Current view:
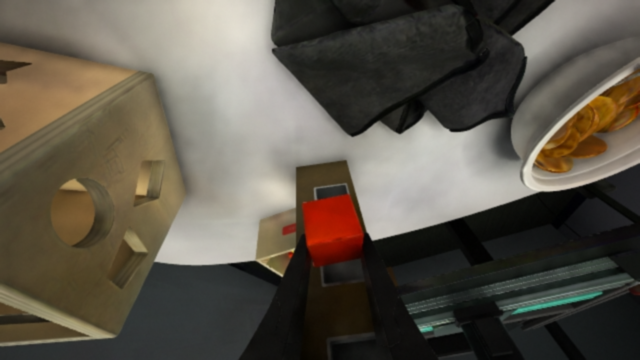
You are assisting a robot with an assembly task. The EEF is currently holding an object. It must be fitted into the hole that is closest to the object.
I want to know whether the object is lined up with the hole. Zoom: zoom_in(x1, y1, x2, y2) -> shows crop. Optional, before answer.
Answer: zoom_in(280, 160, 410, 290)
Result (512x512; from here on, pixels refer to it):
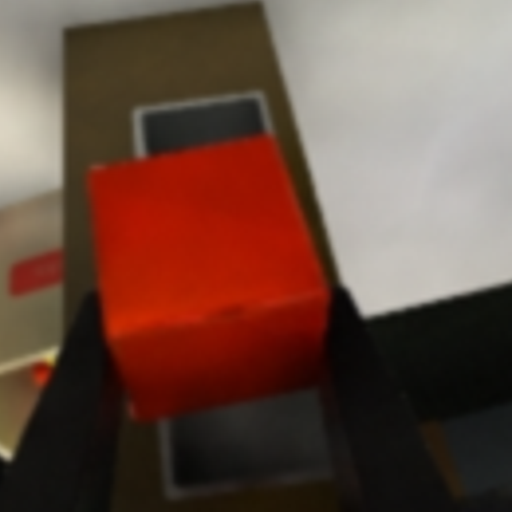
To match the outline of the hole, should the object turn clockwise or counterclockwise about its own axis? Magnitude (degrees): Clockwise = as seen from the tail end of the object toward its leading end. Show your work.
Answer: Across its leading end, its midline runs from (122, 340) to (297, 305)
Matched to the hole, that would run from (122, 334) to (298, 311)
So it's rolled about 4° counterclockwise
=> clockwise, 4 degrees
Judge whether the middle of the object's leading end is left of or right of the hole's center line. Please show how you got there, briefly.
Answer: Leading end at (210, 322), hole at (246, 394)
Gap along the axis ≈ 30.7 mm
Pushed straight in, it lands at (220, 398)
Its miss has a component of 26.7 px left
Scale that way ≈ 5.17 px/mm
Offset = 26.7 / 5.17 = 5.2 mm
=> left
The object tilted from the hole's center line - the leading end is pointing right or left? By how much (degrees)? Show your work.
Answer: Leading end at (210, 322)
20 mm back along its center line: (201, 257)
If it were straight, that would be at (201, 258)
The difference has a component of 0.1 px right
At about 6.77 px/mm, that's 0.1 / 6.77 = 0.0 mm
Its tail end leans asin(0.0 / 20) = 0° that way
=> 0 degrees
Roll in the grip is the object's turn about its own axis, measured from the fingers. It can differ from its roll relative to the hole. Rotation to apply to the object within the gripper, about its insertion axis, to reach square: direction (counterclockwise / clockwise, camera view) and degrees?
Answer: clockwise, 11°
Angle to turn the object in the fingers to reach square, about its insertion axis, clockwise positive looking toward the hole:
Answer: +11°
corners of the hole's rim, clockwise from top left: (159, 332), (309, 312), (347, 466), (174, 488)
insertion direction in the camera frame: [0.11, 0.70, 0.71]
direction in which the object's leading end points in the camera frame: [0.11, 0.70, 0.71]
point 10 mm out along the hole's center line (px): (245, 372)
